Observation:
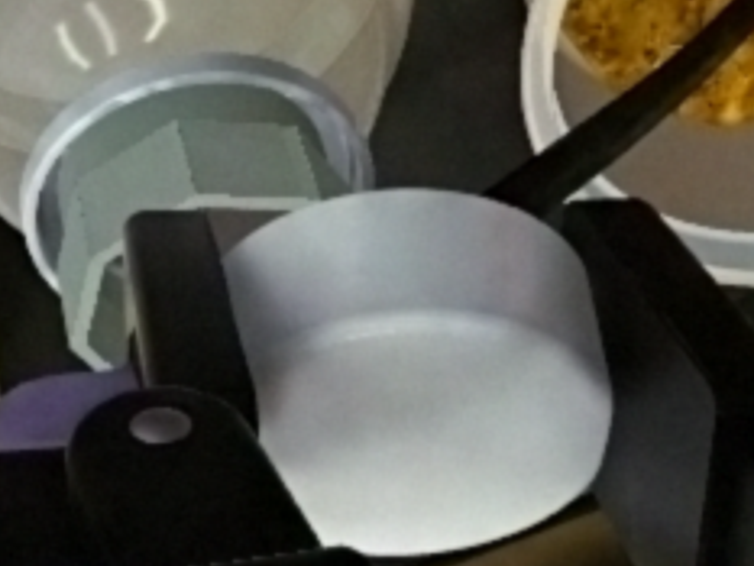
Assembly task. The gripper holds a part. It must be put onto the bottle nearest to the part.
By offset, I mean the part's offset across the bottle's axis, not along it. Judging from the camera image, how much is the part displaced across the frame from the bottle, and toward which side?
13.2 mm toward the right
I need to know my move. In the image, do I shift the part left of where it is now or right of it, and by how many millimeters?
Left of it, 13.2 mm
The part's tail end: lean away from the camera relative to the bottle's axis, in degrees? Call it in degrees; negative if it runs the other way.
3.3
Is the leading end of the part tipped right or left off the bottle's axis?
Right
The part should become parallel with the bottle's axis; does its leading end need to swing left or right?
Left
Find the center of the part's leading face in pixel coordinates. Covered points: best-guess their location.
(389, 319)
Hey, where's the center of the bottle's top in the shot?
(227, 310)
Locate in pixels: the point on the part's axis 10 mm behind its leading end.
(401, 412)
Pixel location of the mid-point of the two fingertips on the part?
(376, 302)
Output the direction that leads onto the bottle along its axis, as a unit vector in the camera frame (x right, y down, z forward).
[-0.10, -0.64, 0.77]
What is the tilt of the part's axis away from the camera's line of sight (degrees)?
51.6
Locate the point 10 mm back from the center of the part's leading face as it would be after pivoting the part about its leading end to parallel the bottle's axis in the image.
(421, 403)
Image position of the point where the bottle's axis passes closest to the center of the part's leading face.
(239, 353)
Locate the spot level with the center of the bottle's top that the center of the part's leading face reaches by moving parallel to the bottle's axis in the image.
(372, 276)
